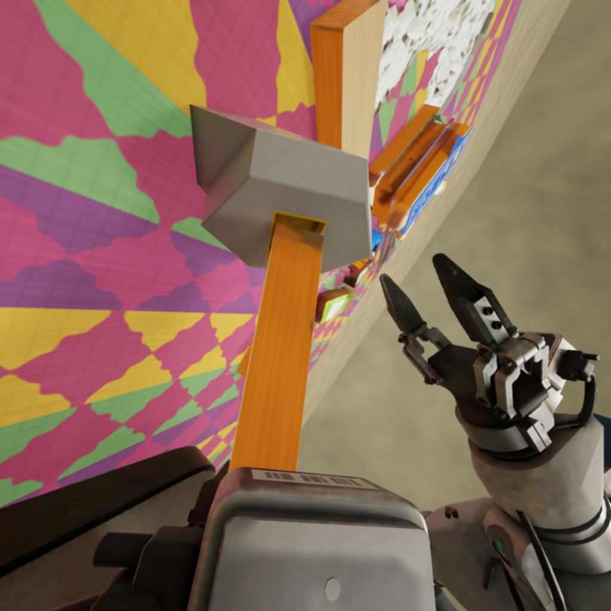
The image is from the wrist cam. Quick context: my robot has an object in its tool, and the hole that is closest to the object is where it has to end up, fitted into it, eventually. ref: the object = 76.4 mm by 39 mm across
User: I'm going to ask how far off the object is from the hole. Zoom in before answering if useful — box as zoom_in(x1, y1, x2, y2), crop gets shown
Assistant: zoom_in(150, 170, 520, 540)
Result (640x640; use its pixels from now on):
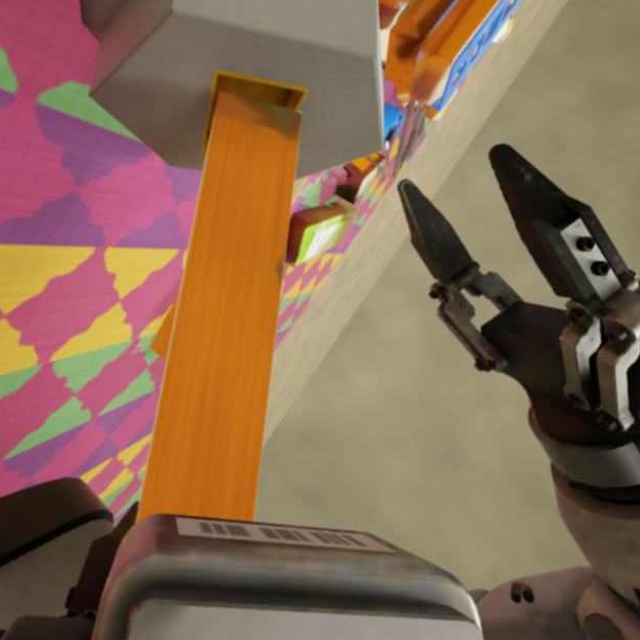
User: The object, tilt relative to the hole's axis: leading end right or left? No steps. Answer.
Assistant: right
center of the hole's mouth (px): [246, 125]
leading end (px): [246, 139]
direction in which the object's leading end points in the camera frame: [0.13, -0.95, 0.30]
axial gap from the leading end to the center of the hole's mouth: 8 mm
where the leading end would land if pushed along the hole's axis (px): [248, 125]
